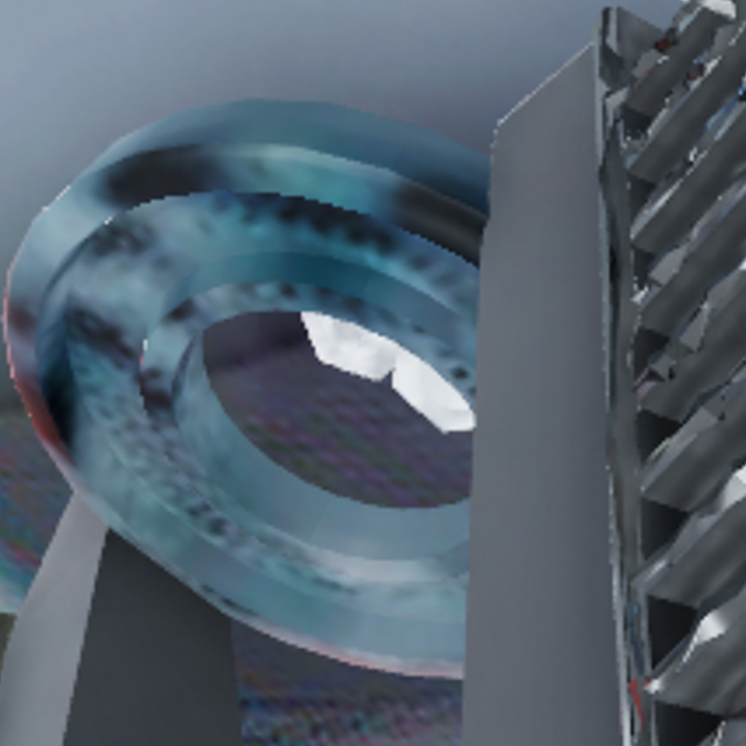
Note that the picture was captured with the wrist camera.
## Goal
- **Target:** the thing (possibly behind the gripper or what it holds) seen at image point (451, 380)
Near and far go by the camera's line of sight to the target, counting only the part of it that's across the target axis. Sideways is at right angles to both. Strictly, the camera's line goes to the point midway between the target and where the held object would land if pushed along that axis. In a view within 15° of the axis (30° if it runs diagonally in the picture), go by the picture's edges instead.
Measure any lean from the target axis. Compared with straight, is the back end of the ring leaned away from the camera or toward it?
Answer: Away from the camera
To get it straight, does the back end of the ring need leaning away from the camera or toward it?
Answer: Toward the camera
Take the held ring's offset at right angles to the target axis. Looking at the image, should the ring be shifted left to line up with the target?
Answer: No
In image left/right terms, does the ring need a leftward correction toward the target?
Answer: No
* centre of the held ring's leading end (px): [355, 392]
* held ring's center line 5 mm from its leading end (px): [329, 443]
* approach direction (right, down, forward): [0.36, -0.49, 0.80]
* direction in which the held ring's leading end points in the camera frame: [0.34, -0.66, 0.67]
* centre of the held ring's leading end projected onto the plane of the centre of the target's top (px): [390, 341]
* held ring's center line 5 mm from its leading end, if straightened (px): [328, 431]
